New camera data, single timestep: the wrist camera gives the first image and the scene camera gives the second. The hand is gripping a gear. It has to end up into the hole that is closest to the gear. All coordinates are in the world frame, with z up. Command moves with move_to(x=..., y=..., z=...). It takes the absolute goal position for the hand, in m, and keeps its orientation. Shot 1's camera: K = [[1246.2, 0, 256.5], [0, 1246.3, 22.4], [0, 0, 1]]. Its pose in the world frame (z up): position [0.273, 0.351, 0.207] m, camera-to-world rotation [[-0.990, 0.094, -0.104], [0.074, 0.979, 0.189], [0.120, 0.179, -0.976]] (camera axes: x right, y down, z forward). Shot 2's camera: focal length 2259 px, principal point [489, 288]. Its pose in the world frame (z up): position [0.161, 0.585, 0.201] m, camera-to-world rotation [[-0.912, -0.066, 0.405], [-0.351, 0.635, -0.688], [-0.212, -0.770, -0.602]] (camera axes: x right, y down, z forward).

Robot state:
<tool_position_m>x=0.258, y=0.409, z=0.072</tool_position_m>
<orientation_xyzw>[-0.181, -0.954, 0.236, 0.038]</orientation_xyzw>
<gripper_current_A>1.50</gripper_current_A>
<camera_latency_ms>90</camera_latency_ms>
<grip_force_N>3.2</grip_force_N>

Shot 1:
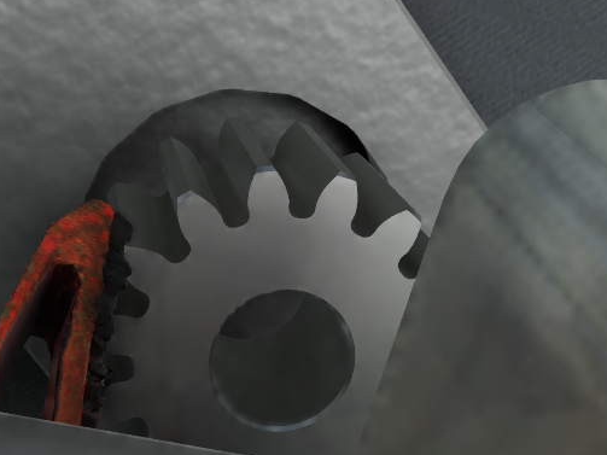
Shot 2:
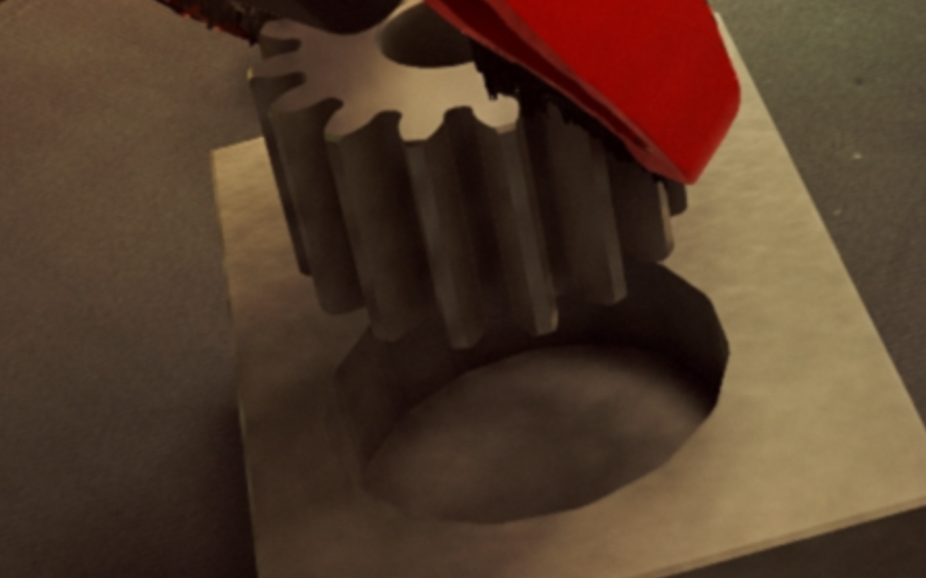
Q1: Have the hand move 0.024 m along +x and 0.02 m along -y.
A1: move_to(x=0.282, y=0.389, z=0.072)
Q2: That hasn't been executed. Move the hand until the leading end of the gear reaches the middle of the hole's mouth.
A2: move_to(x=0.257, y=0.412, z=0.053)
